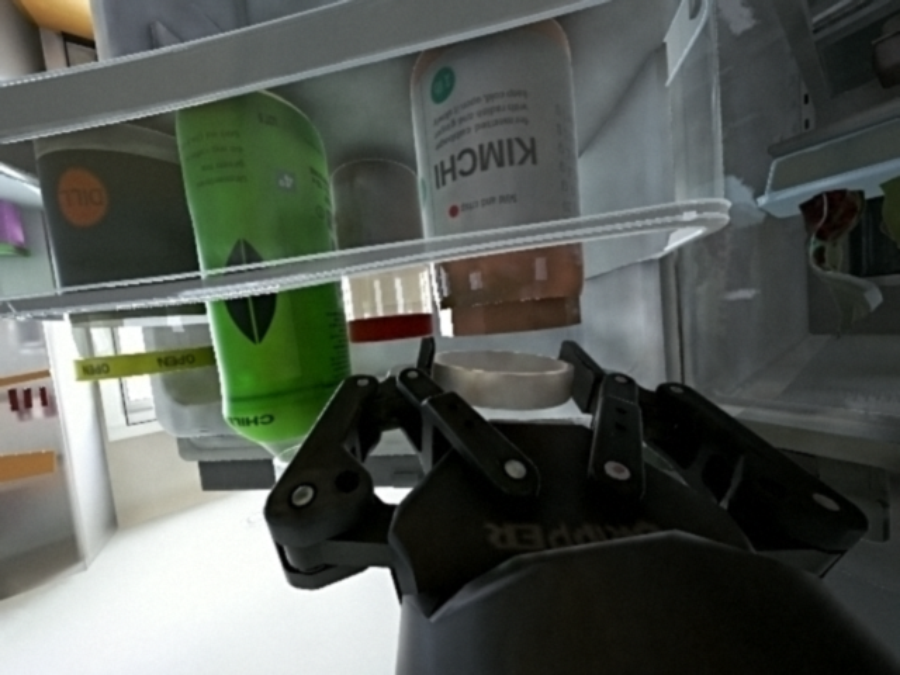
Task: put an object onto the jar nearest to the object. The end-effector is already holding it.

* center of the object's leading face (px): (498, 359)
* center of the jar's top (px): (508, 329)
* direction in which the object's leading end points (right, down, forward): [0.03, -1.00, -0.09]
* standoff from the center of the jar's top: 15.9 mm
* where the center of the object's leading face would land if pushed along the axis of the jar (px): (496, 329)
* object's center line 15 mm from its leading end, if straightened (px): (501, 386)
